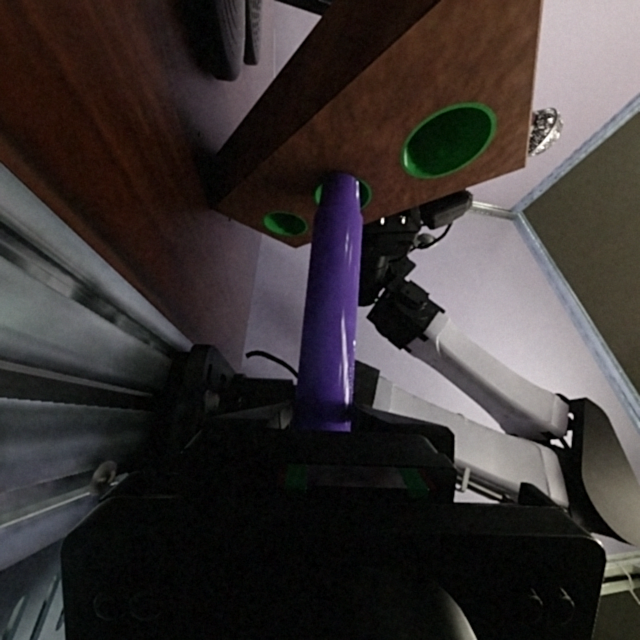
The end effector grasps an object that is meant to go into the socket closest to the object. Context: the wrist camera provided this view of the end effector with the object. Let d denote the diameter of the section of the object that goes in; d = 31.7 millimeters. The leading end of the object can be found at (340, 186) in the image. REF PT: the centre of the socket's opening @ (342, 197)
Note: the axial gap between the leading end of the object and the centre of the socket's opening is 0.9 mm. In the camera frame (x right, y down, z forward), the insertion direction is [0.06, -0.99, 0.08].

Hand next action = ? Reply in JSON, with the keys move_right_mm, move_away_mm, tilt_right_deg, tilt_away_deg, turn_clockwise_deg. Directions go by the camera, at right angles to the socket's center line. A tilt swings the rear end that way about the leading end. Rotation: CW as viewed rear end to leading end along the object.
{"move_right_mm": 1.4, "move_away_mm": 12.0, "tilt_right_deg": 1, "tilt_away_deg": 0, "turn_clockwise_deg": 0}
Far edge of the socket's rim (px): (340, 213)
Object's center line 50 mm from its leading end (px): (334, 260)
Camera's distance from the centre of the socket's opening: 17.2 cm
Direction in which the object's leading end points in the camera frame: [0.08, -0.99, 0.07]
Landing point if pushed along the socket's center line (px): (340, 185)
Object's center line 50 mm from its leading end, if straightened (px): (336, 260)
